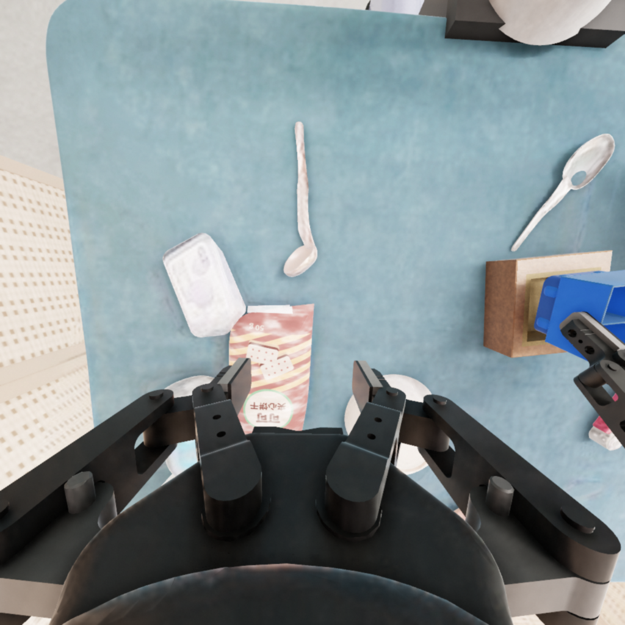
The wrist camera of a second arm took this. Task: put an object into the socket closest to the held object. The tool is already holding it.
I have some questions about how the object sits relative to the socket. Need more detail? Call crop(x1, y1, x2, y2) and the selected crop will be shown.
crop(415, 190, 625, 400)
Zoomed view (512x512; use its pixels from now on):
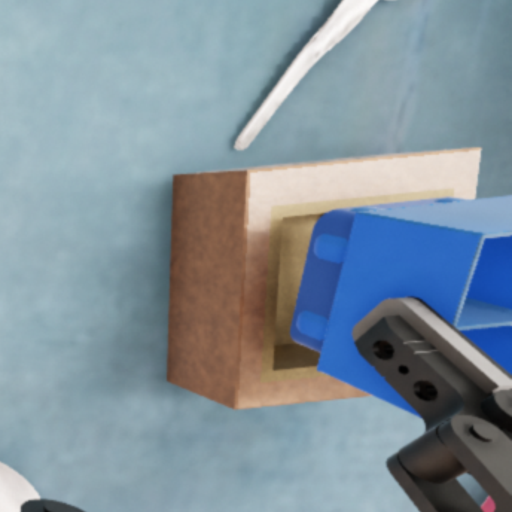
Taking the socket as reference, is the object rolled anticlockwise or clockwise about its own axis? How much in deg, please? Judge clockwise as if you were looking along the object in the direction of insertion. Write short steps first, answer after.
Across its leading end, its midline runs from (354, 338) to (390, 202)
Matched to the socket, that would run from (353, 338) to (391, 202)
So it's rolled about 1° anticlockwise
Answer: anticlockwise, 1°
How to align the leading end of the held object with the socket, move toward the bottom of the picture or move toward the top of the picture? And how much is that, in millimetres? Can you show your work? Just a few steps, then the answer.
Leading end at (371, 273), socket at (355, 288)
Gap along the axis ≈ 13.0 mm
Pushed straight in, it lands at (338, 269)
Its miss has a component of 16.5 px toward the top of the picture
Scale that way ≈ 2.38 px/mm
Offset = 16.5 / 2.38 = 6.9 mm
Answer: down, 6.9 mm
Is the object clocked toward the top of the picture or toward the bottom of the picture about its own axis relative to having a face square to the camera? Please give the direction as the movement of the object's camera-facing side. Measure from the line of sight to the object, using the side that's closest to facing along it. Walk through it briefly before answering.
Across its leading end, its midline runs from (354, 338) to (390, 202)
Square to the camera, that would run from (331, 336) to (415, 204)
So it's rolled about 20° toward the bottom of the picture
Answer: down
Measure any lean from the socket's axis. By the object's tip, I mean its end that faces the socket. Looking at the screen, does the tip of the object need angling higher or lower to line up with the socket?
Lower
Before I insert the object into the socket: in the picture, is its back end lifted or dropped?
Dropped
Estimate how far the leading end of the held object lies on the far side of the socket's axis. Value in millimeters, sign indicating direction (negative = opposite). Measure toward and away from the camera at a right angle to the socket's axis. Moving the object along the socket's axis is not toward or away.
-9.7
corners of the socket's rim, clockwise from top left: (282, 217), (441, 201), (424, 355), (272, 370)
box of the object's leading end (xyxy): [285, 194, 466, 345]
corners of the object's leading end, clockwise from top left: (315, 210), (466, 194), (423, 331), (285, 345)
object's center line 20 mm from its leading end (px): (428, 288)
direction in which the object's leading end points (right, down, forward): [-0.02, -0.33, 0.94]
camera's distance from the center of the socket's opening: 35.9 cm
